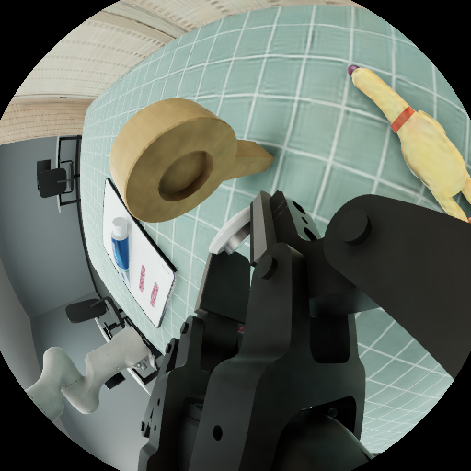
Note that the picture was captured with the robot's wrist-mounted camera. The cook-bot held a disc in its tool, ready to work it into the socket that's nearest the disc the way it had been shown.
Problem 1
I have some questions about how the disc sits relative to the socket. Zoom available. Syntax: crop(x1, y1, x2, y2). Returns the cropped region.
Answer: crop(110, 120, 270, 280)
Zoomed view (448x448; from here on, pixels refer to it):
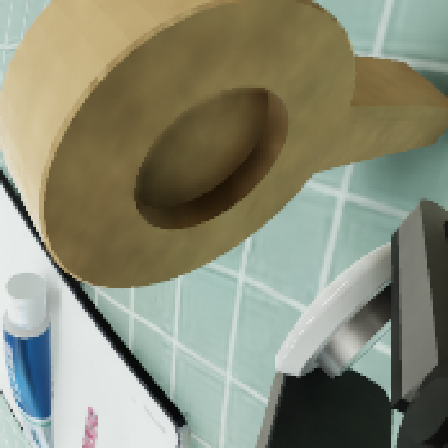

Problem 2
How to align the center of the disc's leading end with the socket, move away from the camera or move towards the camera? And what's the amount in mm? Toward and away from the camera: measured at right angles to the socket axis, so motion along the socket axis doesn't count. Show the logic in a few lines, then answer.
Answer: Leading end at [330, 289], socket at [215, 162]
Gap along the axis ≈ 30.1 mm
Pushed straight in, it lands at [226, 170]
Its miss has a component of 12.3 px away from the camera
Scale that way ≈ 3.13 px/mm
Offset = 12.3 / 3.13 = 3.9 mm
Final answer: Towards, 3.9 mm

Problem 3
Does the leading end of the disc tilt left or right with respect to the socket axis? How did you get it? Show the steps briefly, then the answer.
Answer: Leading end at [330, 289]
10 mm back along its center line: [373, 334]
If it were straight, that would be at [370, 336]
The difference has a component of 3.7 px right
At about 6.4 px/mm, that's 3.7 / 6.4 = 0.6 mm
Its tail end leans asin(0.6 / 10) = 3° that way, so its leading end points left
Final answer: Left

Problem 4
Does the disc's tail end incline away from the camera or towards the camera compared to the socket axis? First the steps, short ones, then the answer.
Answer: If it were straight, the disc would be seen about 74° from end-on
It's seen about 79° from end-on
Its tail end leans 79 - 74 = 5° away from the camera, so its leading end points towards the camera
Final answer: Away

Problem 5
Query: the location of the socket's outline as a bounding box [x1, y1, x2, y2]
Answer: [135, 86, 288, 229]

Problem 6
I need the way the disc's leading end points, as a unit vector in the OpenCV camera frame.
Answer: [-0.69, -0.71, 0.11]

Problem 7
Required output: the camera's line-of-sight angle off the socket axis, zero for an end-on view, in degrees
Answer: 55°

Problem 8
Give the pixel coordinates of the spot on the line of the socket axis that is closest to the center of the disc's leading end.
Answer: [322, 286]
